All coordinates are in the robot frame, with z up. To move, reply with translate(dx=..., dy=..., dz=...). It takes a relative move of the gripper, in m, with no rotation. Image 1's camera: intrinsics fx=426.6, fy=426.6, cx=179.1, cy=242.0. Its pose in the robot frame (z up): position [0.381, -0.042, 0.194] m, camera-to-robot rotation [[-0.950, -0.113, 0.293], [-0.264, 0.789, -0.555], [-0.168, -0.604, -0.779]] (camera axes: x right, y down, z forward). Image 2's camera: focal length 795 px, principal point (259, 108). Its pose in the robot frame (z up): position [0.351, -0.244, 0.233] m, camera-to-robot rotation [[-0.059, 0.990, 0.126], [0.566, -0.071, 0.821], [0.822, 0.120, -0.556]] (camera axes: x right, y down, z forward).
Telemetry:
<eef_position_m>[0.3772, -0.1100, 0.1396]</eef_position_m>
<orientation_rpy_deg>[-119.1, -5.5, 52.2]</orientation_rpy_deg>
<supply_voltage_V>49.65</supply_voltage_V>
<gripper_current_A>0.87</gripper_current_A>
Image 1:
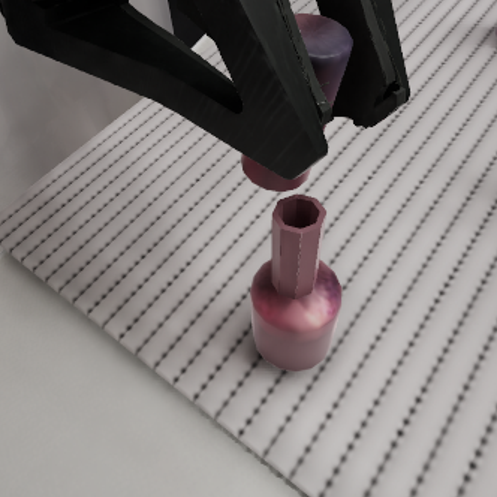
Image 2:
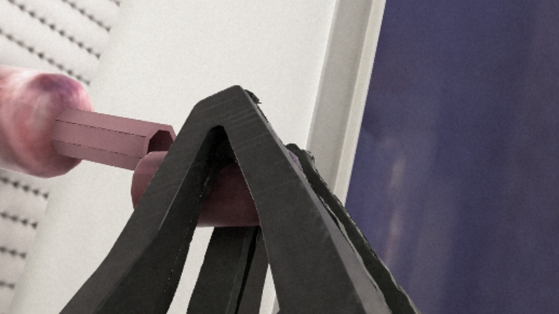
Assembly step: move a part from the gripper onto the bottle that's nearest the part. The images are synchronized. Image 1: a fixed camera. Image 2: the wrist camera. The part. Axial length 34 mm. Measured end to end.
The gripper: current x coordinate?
0.3772 m

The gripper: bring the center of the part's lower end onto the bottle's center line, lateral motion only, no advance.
translate(dx=-0.0069, dy=0.0084, dz=0.0000)

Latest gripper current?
0.87 A
